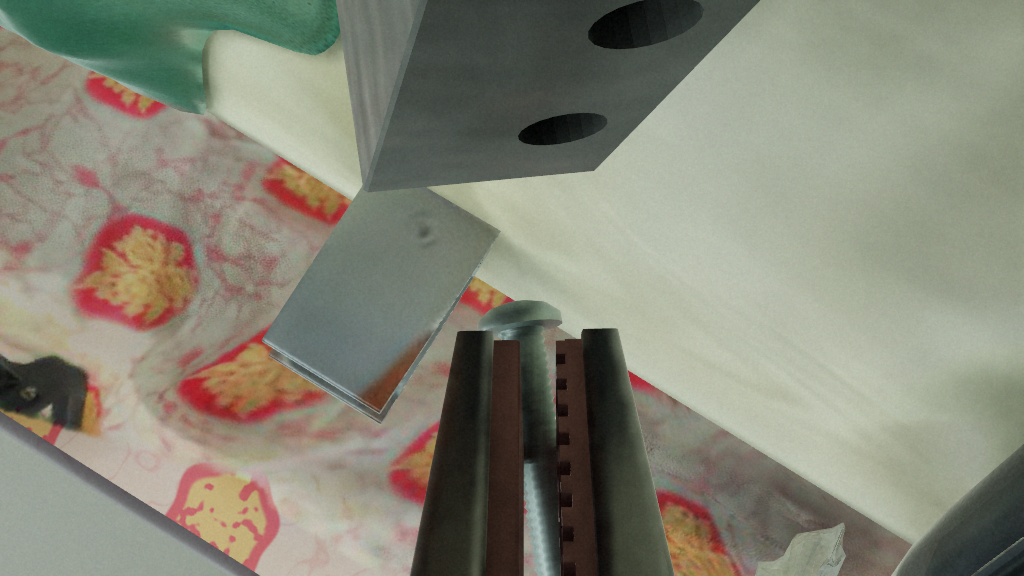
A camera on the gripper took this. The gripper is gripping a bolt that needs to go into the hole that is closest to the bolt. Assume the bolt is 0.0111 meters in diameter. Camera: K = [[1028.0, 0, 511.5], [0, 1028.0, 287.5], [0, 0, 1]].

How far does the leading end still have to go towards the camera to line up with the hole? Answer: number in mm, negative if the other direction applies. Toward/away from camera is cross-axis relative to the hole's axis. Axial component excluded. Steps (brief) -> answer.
Leading end at (516, 303), hole at (562, 129)
Gap along the axis ≈ 21.3 mm
Pushed straight in, it lands at (490, 149)
Its miss has a component of 6.9 px further from the camera
Scale that way ≈ 2.28 px/mm
Offset = 6.9 / 2.28 = 3.0 mm
Answer: 3.0

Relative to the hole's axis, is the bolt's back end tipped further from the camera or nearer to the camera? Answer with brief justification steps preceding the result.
If it were straight, the bolt would be seen about 81° from end-on
It's seen about 79° from end-on
Its back end leans 81 - 79 = 2° nearer to the camera, so its leading end points further from the camera
Answer: Nearer

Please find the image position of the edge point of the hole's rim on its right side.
(608, 121)

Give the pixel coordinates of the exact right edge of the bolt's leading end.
(554, 297)

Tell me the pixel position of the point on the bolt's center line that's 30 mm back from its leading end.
(552, 536)

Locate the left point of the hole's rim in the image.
(517, 137)

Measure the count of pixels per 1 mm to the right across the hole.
7.6

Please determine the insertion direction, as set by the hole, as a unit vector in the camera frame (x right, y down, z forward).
[-0.16, -0.97, 0.17]

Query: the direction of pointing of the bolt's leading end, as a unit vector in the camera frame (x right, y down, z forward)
[-0.15, -0.97, 0.20]
